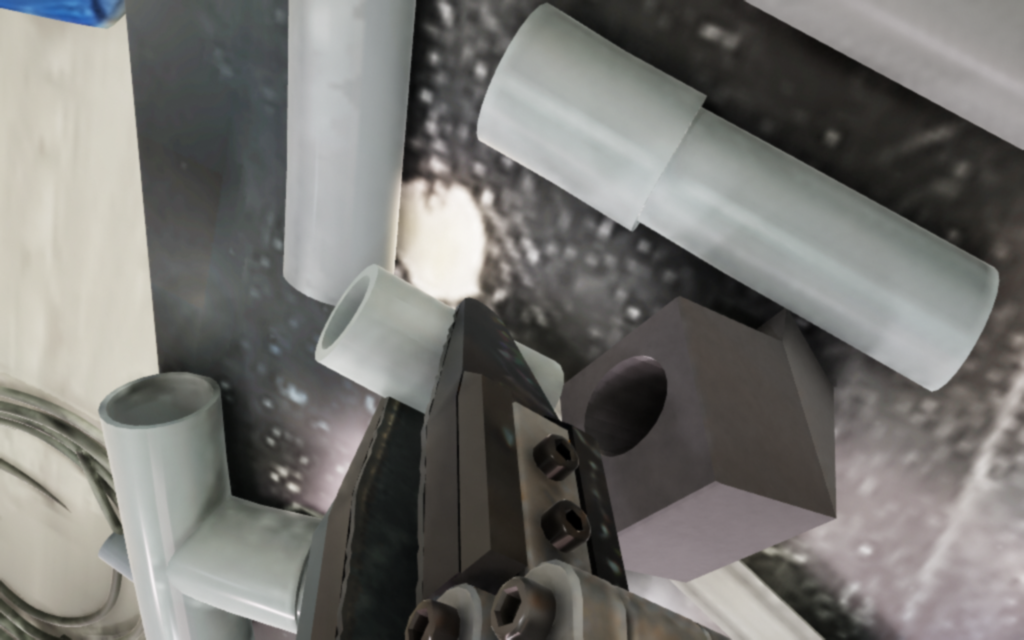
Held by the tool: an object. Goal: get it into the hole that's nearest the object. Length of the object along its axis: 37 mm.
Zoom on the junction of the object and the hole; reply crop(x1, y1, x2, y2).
crop(270, 40, 780, 550)
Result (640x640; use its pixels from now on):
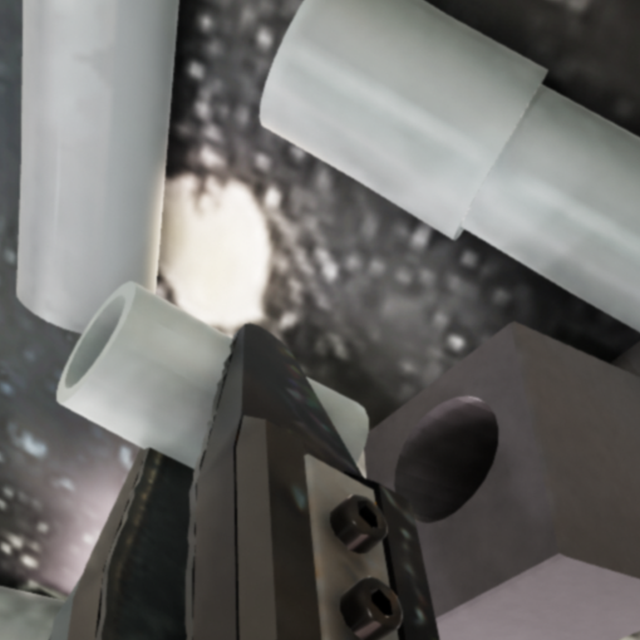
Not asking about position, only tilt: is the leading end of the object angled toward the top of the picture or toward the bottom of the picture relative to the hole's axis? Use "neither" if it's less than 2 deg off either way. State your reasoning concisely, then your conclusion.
Leading end at (319, 457)
30 mm back along its center line: (141, 363)
If it were straight, that would be at (128, 396)
The difference has a component of 35.2 px toward the top of the picture
At about 7.75 px/mm, that's 35.2 / 7.75 = 4.5 mm
Its rear end leans asin(4.5 / 30) = 9° that way, so its leading end points toward the bottom of the picture
=> down
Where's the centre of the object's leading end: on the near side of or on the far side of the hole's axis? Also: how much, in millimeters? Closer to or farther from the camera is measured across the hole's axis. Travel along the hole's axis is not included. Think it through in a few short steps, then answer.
Leading end at (319, 457), hole at (443, 458)
Gap along the axis ≈ 19.3 mm
Pushed straight in, it lands at (422, 490)
Its miss has a component of 10.1 px to the far side
Scale that way ≈ 4.05 px/mm
Offset = 10.1 / 4.05 = 2.5 mm
=> 2.5 mm to the far side
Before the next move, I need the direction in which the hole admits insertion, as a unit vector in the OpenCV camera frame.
[0.83, 0.31, 0.47]
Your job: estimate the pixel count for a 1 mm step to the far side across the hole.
4.1
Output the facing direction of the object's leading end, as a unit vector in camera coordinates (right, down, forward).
[0.78, 0.45, 0.44]
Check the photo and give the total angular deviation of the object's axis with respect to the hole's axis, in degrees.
9
